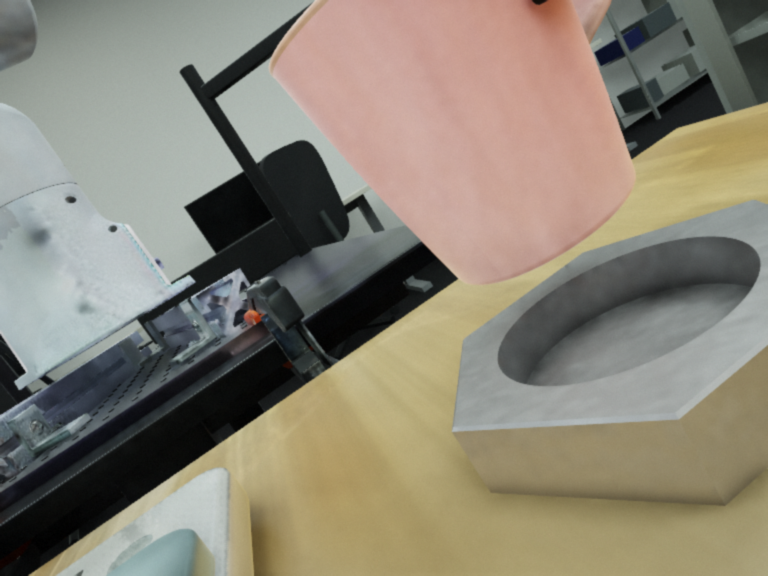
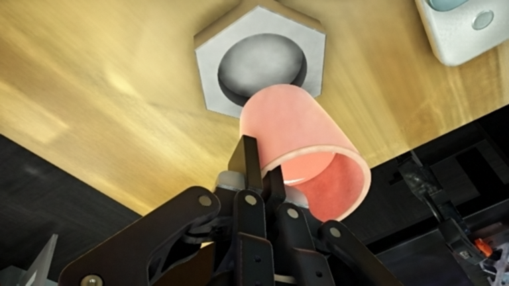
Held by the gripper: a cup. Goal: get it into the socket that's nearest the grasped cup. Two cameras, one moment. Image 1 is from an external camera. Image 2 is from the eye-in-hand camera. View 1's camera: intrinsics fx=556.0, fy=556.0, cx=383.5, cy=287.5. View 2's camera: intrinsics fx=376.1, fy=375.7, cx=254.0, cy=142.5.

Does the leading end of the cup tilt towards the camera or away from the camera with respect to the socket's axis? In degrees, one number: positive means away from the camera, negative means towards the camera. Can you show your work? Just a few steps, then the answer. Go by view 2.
If it were straight, the cup would be seen about 42° from end-on
It's seen about 39° from end-on
Its tail end leans 42 - 39 = 3° towards the camera, so its leading end points away from the camera
Answer: +3
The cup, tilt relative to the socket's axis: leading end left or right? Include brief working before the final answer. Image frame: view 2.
Leading end at (277, 115)
50 mm back along its center line: (299, 172)
If it were straight, that would be at (294, 178)
The difference has a component of 6.7 px right
At about 1.93 px/mm, that's 6.7 / 1.93 = 3.5 mm
Its tail end leans asin(3.5 / 50) = 4° that way, so its leading end points left
Answer: Left
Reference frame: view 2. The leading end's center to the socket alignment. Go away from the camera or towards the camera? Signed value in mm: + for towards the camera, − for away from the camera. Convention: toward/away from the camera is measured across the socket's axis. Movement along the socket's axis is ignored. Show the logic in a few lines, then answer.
View 2: leading end at (277, 115), socket at (262, 74)
View 1: leading end at (543, 228), socket at (613, 305)
Let g be the gap along the axis, d the offset away from view 2's camera, and s the offset to the right in view 2
s ≈ 2.1 mm
In view 2 it looks 26.6 mm out along the axis: 0.59 g + 0.81 d - 0.01 s = 26.6
In view 1 it looks 23.6 mm out along the axis: 0.92 g + 0.39 d - 0.07 s = 23.6
Solving: g = 17.2 mm, d = 20.3 mm
Answer: +20.3
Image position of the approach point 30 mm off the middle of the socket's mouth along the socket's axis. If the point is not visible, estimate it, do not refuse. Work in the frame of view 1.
(547, 183)
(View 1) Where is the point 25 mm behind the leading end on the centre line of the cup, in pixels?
(488, 142)
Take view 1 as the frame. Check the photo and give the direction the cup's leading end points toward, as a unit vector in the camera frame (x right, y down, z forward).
[0.58, 0.78, 0.23]
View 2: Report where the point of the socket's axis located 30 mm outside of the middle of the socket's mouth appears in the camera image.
(270, 105)
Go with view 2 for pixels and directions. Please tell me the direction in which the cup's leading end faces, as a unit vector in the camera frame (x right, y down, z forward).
[-0.18, -0.64, 0.74]
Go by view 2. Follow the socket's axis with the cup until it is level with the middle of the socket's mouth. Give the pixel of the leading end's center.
(272, 98)
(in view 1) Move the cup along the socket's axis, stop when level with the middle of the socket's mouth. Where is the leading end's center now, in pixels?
(575, 287)
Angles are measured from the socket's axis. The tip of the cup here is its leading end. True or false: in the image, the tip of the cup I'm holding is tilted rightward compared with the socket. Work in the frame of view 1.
True
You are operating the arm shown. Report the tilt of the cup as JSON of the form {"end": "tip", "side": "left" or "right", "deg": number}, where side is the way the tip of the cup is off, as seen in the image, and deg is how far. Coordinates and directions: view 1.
{"end": "tip", "side": "right", "deg": 3}
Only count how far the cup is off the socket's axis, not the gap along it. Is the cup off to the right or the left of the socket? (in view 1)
It's off to the left.
